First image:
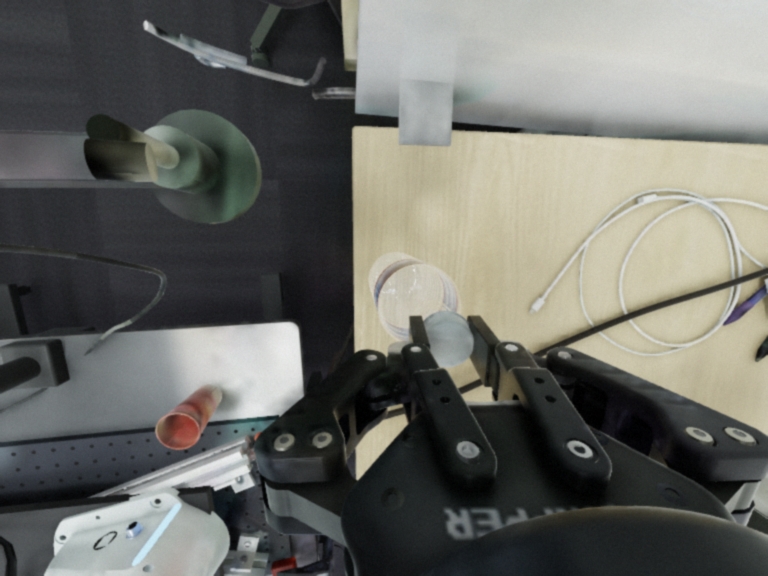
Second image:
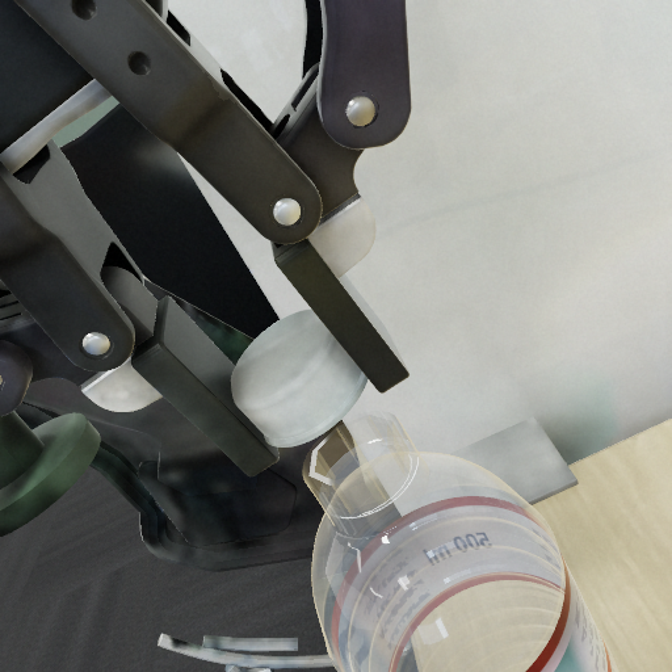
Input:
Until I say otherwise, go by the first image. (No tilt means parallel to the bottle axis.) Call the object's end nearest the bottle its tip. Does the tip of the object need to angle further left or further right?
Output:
Further left
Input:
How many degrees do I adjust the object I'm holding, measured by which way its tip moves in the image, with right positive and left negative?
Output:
-7°
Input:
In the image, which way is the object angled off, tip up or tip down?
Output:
Tip up
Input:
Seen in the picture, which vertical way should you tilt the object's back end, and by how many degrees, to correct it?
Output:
Up, 7°
